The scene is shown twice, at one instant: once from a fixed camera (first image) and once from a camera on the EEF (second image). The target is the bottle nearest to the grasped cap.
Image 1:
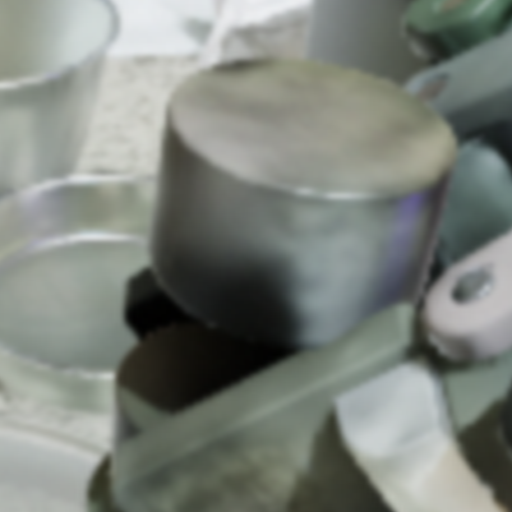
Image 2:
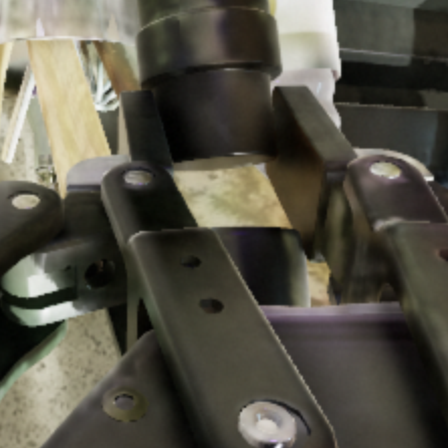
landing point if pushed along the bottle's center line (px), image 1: (270, 381)
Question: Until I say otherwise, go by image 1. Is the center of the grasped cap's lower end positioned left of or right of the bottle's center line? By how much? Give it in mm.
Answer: right, 5.5 mm
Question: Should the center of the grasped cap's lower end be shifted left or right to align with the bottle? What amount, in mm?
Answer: left, 5.5 mm
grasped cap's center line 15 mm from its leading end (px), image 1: (305, 153)
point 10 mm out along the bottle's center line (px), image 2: (222, 211)
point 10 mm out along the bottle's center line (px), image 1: (227, 314)
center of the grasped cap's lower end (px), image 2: (225, 235)
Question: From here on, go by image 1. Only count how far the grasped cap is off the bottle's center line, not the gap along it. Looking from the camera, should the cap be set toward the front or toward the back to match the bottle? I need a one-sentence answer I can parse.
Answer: It should be set toward the front.
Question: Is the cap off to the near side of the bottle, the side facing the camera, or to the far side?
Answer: far
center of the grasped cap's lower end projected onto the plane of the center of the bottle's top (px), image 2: (217, 160)
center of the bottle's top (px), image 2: (218, 164)
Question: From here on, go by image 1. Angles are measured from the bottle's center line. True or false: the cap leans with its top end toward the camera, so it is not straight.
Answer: False
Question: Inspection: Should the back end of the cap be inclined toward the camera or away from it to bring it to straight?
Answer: The back end should be inclined 3° toward the camera.
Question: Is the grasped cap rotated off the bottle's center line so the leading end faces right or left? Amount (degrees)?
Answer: left, 5 degrees
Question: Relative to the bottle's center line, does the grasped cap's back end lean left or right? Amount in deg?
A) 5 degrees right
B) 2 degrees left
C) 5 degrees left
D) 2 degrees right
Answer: A
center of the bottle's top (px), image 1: (221, 384)
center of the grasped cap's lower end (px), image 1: (282, 273)
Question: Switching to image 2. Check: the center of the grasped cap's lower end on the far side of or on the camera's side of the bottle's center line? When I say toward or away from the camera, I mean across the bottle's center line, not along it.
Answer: camera's side
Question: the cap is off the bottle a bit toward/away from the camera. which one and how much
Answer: toward, 5.7 mm
